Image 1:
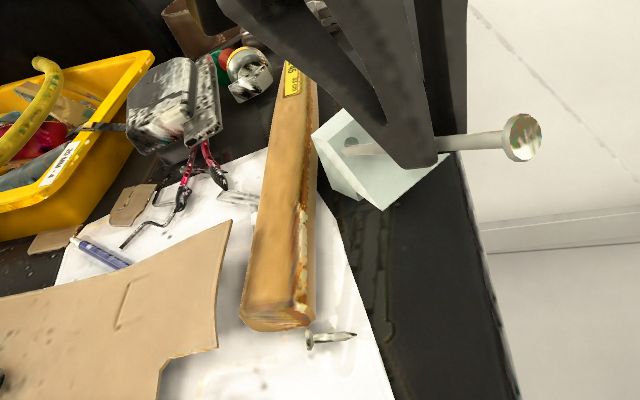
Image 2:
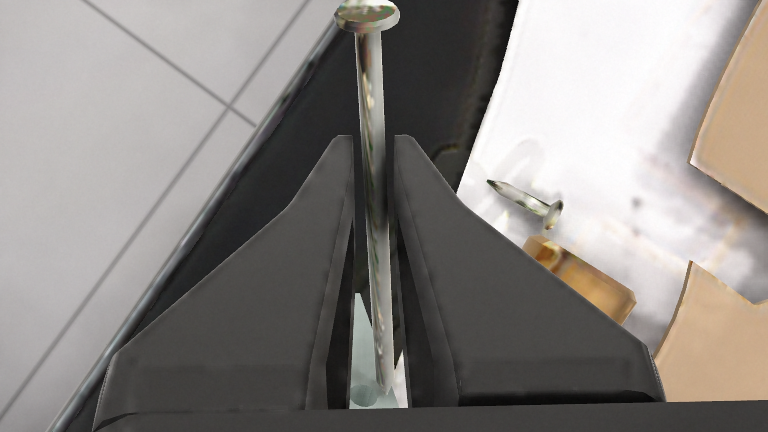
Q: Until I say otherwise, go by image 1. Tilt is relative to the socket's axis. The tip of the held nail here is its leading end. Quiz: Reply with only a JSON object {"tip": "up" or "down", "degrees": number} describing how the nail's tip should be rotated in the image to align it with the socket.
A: {"tip": "up", "degrees": 6}
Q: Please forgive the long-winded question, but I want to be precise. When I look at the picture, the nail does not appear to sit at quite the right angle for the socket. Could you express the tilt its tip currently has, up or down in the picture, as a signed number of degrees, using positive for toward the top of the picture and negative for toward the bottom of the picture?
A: -6°
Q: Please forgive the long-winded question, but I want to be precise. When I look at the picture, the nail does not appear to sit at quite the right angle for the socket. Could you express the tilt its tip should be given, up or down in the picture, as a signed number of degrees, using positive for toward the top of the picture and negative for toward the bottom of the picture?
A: +6°
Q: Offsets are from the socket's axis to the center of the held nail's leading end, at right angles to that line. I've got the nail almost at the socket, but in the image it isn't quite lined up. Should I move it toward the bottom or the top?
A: top
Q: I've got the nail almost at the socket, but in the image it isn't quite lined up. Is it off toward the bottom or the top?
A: bottom
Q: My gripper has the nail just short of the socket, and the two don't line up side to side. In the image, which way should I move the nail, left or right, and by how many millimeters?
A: Right, 4.0 mm
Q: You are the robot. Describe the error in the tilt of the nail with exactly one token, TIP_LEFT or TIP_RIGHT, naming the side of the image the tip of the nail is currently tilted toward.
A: TIP_LEFT
